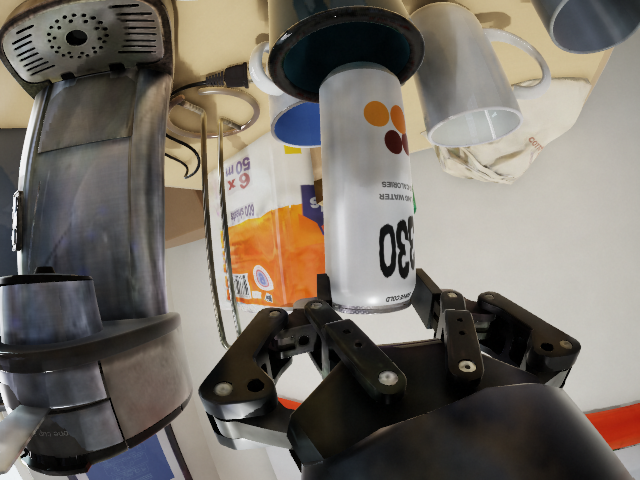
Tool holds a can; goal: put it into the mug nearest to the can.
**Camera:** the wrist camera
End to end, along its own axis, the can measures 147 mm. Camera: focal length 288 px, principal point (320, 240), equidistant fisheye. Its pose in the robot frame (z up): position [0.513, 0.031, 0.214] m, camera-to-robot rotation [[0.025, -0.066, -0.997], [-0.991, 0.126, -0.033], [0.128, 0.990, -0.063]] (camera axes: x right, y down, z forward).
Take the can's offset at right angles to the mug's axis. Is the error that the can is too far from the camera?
Yes
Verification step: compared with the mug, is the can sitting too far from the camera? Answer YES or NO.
YES
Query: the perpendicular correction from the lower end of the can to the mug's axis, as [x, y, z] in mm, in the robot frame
[9.3, 7.7, 0.0]
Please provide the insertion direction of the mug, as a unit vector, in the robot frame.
[0.00, 0.00, -1.00]
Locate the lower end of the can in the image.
(358, 80)
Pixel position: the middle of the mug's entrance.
(347, 66)
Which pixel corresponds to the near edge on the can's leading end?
(354, 60)
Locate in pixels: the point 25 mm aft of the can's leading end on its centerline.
(362, 111)
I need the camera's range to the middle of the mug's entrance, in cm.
19.9 cm
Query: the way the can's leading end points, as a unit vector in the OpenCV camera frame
[-0.05, -1.00, 0.03]
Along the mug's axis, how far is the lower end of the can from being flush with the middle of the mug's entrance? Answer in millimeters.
5.8 mm
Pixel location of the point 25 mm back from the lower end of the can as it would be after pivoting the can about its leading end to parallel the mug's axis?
(365, 111)
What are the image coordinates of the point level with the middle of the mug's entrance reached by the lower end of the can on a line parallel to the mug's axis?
(357, 73)
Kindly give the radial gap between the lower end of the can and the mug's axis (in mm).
12.0
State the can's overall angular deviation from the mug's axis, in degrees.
5.0
